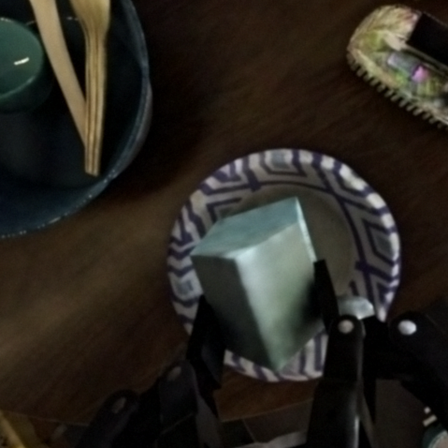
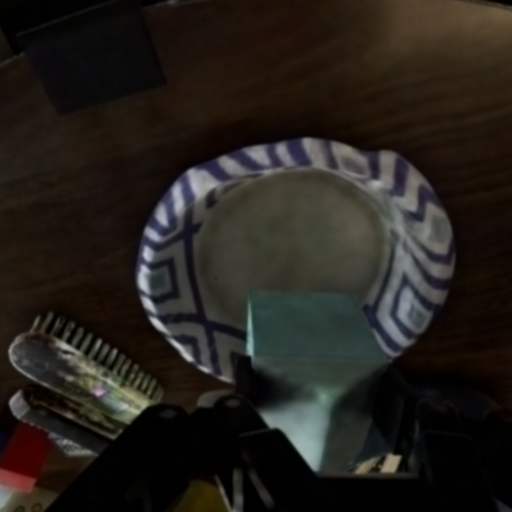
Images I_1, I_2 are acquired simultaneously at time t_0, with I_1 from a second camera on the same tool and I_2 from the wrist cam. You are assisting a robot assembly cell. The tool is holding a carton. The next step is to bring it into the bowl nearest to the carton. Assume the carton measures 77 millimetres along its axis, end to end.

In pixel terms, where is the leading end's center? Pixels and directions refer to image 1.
(269, 246)
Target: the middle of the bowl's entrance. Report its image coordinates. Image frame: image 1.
(285, 269)
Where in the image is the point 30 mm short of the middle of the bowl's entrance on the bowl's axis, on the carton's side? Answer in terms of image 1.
(286, 284)
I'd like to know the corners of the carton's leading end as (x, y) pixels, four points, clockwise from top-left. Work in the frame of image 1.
(216, 219), (296, 195), (320, 272), (244, 294)
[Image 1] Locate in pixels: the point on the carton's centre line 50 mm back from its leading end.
(262, 285)
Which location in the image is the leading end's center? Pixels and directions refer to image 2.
(296, 335)
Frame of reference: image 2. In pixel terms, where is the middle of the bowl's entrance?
(290, 299)
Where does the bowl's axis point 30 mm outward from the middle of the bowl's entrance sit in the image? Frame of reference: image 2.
(291, 341)
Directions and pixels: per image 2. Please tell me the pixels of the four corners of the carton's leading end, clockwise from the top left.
(248, 289), (353, 291), (336, 374), (246, 373)
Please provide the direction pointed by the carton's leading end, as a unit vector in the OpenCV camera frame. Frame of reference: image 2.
[-0.04, -0.59, 0.80]
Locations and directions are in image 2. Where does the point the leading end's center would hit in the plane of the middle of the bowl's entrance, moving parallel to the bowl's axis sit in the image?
(296, 327)
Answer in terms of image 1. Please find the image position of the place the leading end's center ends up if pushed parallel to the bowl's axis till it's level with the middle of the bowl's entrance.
(270, 245)
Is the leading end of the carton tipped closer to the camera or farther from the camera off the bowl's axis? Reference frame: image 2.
farther
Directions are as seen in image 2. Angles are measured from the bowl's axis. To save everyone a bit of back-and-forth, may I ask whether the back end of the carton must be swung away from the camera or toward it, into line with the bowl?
Away
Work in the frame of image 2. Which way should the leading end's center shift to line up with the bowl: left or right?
left
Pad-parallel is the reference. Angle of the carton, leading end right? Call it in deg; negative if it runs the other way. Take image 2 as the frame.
-1
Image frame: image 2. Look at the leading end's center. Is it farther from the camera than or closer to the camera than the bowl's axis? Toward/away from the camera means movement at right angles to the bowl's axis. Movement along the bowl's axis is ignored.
farther
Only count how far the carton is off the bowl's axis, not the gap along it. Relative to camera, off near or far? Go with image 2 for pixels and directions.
Far
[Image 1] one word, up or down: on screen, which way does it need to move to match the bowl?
down
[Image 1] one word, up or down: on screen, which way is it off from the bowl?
up
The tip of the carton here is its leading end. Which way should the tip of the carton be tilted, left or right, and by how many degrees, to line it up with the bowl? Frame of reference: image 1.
Left, 2 degrees
